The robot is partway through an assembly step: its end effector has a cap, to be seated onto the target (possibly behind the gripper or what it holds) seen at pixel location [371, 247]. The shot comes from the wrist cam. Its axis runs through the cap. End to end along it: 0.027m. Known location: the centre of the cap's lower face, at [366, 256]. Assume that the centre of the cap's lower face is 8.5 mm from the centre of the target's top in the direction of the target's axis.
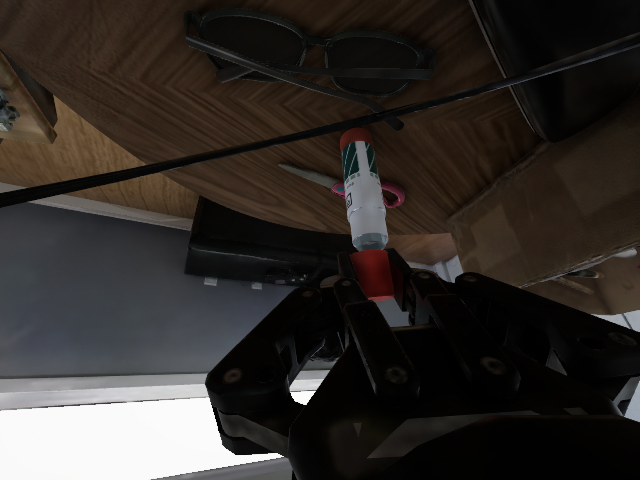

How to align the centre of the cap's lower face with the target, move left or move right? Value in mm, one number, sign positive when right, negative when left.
+3.7
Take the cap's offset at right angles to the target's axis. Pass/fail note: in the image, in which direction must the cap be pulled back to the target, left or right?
Right
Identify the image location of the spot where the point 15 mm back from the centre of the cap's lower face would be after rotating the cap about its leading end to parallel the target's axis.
[369, 279]
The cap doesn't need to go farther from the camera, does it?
Yes, it does.
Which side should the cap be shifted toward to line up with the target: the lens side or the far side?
the far side
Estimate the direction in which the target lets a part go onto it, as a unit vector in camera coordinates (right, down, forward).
[-0.03, -0.87, 0.49]
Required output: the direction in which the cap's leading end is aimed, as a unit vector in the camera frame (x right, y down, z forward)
[-0.09, -0.93, 0.35]
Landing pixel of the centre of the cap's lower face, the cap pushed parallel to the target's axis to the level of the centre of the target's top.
[364, 244]
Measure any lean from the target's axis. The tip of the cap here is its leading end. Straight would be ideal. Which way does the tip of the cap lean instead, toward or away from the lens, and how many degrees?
Toward the lens, 9°
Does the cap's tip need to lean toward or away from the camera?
It needs to lean away from the camera.
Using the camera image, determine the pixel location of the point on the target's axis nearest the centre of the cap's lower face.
[372, 259]
